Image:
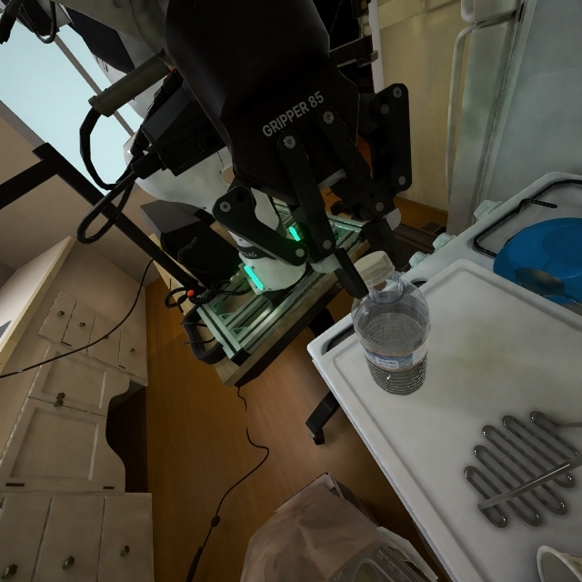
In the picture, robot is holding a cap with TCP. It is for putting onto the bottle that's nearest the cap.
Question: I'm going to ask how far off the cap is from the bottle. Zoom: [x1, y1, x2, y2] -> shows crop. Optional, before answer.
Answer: [330, 240, 430, 340]
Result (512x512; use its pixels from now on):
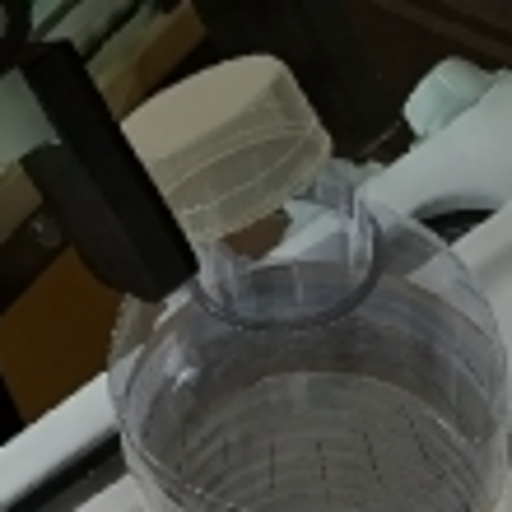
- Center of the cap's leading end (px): [231, 187]
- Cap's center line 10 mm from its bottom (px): [197, 127]
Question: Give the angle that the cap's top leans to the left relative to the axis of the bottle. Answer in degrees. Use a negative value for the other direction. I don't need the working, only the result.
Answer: +17.4
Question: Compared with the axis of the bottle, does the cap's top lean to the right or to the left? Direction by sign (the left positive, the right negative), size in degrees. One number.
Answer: +17.4
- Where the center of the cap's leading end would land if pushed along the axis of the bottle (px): [239, 230]
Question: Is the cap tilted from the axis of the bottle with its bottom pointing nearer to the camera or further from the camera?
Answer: Nearer
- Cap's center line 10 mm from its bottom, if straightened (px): [223, 139]
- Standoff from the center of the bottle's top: 9.5 mm
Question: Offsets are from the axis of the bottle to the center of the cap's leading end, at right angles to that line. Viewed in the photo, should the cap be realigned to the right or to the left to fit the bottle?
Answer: Right
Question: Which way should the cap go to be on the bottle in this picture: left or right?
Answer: right
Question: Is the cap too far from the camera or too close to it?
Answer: Too close to the camera, by 3.5 mm.
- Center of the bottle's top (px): [273, 206]
